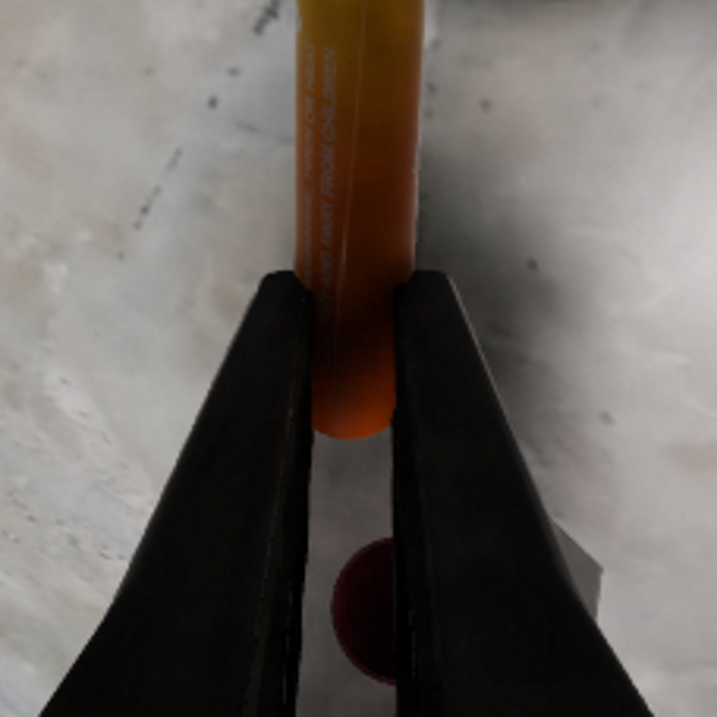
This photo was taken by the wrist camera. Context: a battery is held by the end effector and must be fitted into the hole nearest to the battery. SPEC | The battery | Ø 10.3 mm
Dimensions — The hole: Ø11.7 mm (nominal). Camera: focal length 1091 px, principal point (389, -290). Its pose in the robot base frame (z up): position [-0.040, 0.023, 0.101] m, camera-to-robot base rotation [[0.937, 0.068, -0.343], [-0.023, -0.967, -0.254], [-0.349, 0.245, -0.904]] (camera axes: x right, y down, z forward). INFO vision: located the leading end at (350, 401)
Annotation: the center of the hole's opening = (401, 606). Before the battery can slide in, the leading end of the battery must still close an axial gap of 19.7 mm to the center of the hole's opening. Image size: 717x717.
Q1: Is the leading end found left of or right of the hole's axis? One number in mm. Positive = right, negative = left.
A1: -5
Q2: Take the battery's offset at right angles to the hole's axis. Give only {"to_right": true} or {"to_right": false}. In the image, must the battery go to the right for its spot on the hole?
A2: {"to_right": true}
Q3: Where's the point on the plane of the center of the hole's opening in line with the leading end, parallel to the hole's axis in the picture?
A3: (344, 567)
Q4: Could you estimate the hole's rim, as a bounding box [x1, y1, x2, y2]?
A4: [336, 541, 466, 680]
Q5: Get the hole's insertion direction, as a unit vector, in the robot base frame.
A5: [-0.06, -1.00, 0.00]
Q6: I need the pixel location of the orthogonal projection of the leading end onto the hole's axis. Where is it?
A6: (410, 437)
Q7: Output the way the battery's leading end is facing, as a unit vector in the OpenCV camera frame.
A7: [-0.03, 0.96, 0.27]
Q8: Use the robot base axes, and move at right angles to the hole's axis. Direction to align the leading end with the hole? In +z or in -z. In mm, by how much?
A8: +z, 1 mm
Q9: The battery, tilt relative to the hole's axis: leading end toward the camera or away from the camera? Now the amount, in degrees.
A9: Toward, 1°
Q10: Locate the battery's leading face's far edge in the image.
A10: (353, 353)
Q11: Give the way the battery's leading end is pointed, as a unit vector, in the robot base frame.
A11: [-0.05, -1.00, 0.01]
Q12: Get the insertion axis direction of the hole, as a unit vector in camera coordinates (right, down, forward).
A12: [-0.04, 0.96, 0.27]
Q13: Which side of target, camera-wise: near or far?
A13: Far.
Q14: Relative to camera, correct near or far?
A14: Near
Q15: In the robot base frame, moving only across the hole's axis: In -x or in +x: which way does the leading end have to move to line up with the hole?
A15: +x
